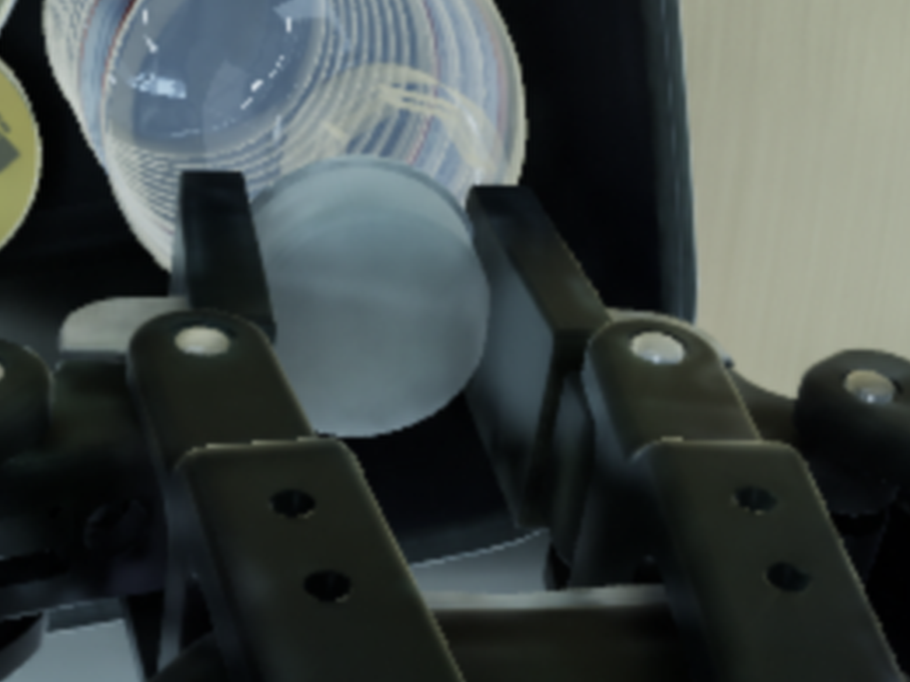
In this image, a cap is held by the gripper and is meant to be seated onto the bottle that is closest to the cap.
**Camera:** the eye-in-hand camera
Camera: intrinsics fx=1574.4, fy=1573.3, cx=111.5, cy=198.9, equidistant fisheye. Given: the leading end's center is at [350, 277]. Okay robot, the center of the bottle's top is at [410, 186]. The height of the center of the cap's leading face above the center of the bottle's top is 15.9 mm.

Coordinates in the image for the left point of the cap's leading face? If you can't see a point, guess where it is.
[217, 276]
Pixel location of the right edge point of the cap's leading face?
[479, 279]
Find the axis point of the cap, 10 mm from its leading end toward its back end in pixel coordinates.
[363, 320]
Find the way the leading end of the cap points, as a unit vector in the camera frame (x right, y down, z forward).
[0.00, -0.39, 0.92]
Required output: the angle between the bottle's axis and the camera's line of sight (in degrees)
21.4°
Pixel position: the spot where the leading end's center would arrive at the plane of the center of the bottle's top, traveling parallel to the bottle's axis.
[316, 241]
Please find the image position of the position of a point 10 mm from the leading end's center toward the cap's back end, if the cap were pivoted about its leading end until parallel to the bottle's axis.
[374, 304]
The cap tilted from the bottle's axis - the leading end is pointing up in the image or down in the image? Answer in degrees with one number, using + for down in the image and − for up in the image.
-10.0
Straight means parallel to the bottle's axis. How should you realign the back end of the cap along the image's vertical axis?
Tilt it up
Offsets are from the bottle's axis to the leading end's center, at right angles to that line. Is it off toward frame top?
No
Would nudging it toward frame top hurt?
No
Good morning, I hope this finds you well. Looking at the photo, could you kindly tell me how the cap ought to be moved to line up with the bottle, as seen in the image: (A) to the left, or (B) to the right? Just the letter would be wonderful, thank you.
B
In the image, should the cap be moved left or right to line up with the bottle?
Right
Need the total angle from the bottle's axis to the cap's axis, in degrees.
11.7°
